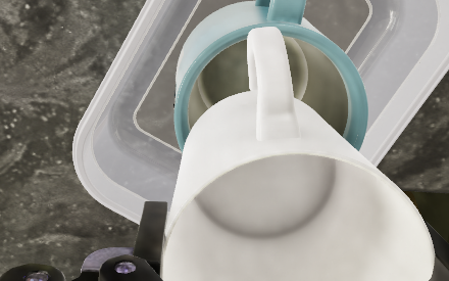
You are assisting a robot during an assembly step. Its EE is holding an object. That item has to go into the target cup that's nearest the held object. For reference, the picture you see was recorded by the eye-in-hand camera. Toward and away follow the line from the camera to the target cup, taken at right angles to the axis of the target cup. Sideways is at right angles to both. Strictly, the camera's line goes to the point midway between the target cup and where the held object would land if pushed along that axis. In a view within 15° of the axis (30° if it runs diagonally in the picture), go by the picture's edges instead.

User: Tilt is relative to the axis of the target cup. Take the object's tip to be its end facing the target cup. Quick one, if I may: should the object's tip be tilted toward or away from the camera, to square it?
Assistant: Toward
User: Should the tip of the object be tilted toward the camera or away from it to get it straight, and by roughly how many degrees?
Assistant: Toward the camera, 2°
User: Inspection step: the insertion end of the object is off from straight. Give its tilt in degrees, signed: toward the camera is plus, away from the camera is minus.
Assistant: -2°
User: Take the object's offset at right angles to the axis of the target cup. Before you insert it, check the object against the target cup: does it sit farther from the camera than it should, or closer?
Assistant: Farther
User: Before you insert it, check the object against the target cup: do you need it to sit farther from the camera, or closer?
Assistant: Closer
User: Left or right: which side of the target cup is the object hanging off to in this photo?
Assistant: left
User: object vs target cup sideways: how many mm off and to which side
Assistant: 11 mm, left
